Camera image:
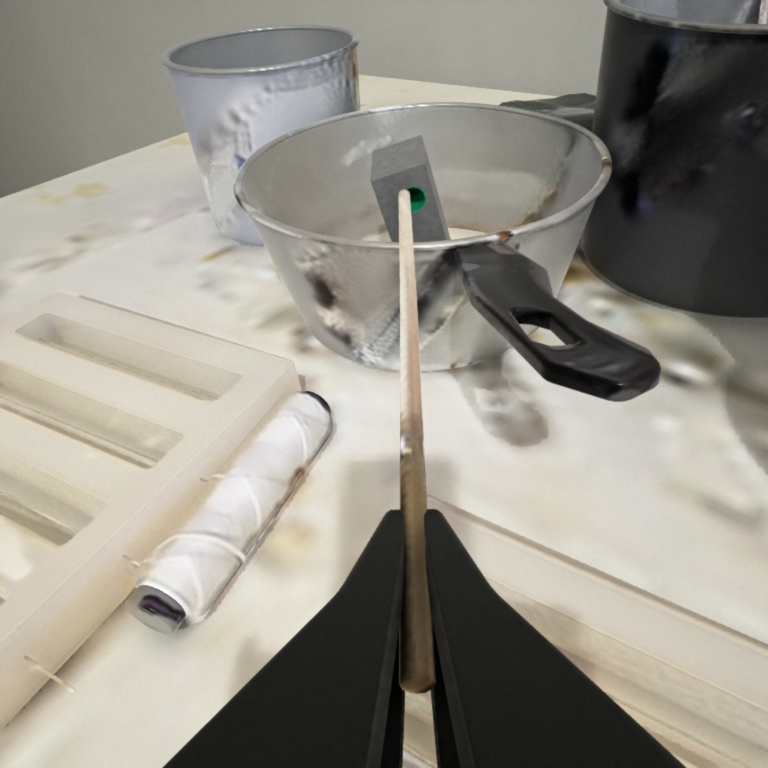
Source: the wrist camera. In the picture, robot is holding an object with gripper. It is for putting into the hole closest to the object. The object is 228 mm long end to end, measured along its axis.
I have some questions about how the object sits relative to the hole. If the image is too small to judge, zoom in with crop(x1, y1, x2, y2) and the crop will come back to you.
crop(350, 140, 450, 240)
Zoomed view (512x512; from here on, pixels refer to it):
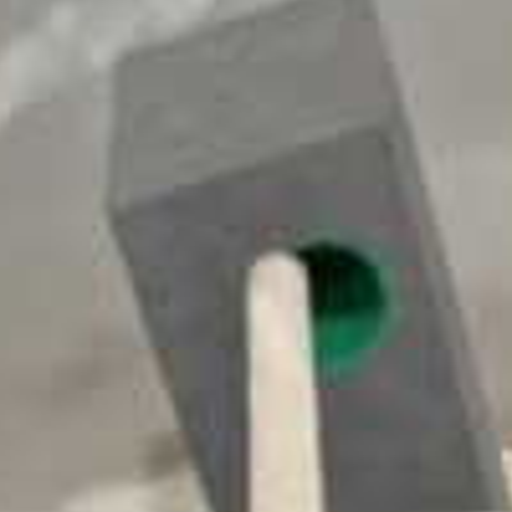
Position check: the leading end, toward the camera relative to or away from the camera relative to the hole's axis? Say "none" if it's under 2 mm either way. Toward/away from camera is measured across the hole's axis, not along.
Toward
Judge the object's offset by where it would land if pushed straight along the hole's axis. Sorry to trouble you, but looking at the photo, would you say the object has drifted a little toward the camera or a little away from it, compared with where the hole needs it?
toward
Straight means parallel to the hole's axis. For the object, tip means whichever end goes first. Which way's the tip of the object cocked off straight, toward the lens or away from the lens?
Away
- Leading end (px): [277, 279]
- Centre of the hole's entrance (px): [325, 301]
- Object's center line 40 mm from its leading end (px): [281, 434]
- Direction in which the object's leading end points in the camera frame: [0.02, -0.57, 0.82]
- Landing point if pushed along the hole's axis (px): [276, 260]
